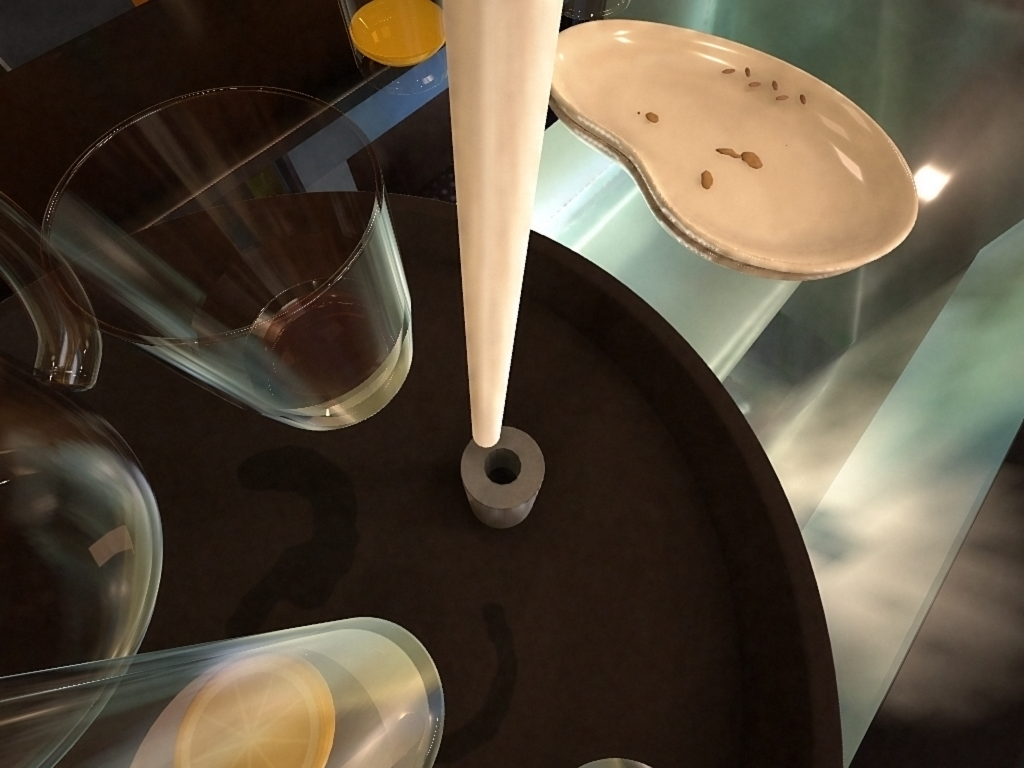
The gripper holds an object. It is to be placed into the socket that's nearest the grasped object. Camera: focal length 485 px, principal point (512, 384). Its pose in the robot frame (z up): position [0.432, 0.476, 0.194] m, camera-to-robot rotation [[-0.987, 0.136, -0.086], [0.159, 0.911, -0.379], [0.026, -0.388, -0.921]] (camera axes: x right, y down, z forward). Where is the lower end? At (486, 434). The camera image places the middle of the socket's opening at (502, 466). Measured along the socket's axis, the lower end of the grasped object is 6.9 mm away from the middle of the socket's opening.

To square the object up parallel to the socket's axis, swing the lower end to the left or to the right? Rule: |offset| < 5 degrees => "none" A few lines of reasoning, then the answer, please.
Lower end at (486, 434)
50 mm back along its center line: (488, 370)
If it were straight, that would be at (480, 359)
The difference has a component of 8.4 px to the right
At about 5.13 px/mm, that's 8.4 / 5.13 = 1.6 mm
Its rear end leans asin(1.6 / 50) = 2° that way, so its lower end points to the left
=> none
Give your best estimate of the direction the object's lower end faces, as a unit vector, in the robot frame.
[0.02, -0.05, -1.00]
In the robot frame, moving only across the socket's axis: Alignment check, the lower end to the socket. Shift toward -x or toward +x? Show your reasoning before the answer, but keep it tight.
Move to the right ≈ 4.8 mm, along [-0.99, 0.16, 0.00]
Move toward the bottom of the picture ≈ 7.8 mm, along [0.16, 0.99, 0.00]
x: 4.8 × -0.99 + 7.8 × 0.16 = -3.5 mm
=> -x
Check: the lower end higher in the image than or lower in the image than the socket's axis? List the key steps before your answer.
Lower end at (486, 434), socket at (502, 466)
Gap along the axis ≈ 6.9 mm
Pushed straight in, it lands at (486, 440)
Its miss has a component of 25.3 px toward the top of the picture
Scale that way ≈ 3.25 px/mm
Offset = 25.3 / 3.25 = 7.8 mm
=> Higher
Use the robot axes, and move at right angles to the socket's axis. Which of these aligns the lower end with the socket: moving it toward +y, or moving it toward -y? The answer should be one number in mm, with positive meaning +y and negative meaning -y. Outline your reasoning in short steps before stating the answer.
Move to the right ≈ 4.8 mm, along [-0.99, 0.16, 0.00]
Move toward the bottom of the picture ≈ 7.8 mm, along [0.16, 0.99, 0.00]
y: 4.8 × 0.16 + 7.8 × 0.99 = 8.5 mm
=> 8.5
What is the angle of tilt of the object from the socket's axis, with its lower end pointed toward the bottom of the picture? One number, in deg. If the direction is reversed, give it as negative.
-3
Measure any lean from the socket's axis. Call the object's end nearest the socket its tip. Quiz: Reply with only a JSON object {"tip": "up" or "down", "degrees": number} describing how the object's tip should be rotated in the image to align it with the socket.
{"tip": "down", "degrees": 3}
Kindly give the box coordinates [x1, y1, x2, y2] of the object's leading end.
[472, 421, 499, 447]
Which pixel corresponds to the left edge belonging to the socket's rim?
(483, 465)
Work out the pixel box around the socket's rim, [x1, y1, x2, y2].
[484, 447, 521, 484]
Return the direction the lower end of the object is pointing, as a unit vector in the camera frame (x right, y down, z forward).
[-0.06, 0.34, 0.94]
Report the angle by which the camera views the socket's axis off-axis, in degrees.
13 degrees
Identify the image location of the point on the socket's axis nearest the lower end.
(502, 460)
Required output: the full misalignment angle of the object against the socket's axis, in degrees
3 degrees
